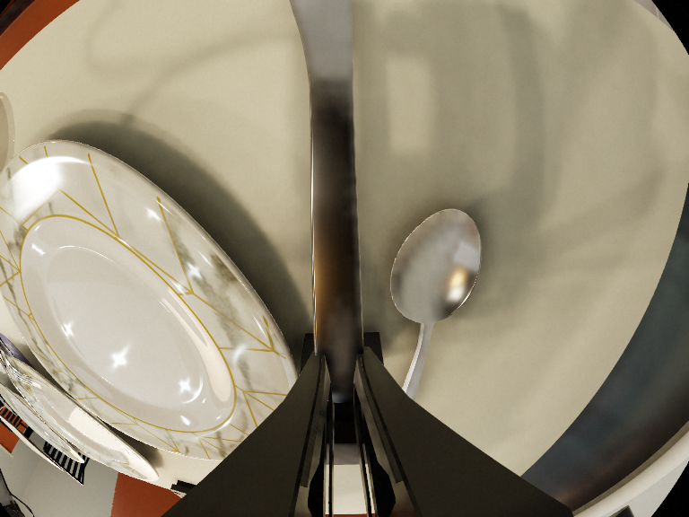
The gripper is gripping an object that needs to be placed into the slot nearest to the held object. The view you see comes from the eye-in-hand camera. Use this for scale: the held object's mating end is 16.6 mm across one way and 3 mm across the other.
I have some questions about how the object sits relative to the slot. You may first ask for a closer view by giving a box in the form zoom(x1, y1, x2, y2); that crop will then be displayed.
zoom(270, 300, 430, 460)
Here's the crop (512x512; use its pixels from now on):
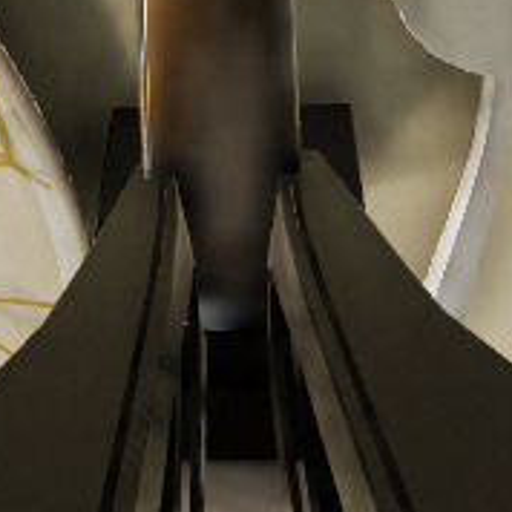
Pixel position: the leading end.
[229, 321]
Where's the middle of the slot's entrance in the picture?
[246, 361]
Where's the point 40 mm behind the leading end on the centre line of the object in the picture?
[215, 52]
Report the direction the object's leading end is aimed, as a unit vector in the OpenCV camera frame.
[0.03, 0.91, 0.42]
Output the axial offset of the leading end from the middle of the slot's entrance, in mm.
3 mm
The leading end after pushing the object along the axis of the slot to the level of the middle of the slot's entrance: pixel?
[230, 336]
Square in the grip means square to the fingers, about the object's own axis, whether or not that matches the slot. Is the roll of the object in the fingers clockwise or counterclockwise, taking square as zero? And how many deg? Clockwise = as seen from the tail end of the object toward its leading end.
Clockwise, 0.6°
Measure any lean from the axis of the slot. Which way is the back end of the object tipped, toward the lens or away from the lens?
Away from the lens
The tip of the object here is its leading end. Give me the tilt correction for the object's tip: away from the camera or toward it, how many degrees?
Away from the camera, 3.0°
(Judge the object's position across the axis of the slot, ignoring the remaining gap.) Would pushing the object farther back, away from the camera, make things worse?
Yes
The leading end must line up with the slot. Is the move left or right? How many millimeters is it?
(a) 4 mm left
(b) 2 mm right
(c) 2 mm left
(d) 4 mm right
b
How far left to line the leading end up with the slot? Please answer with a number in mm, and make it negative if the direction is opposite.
-2
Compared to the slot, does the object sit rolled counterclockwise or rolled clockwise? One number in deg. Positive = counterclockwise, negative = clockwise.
2.7
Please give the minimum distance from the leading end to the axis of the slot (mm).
4 mm
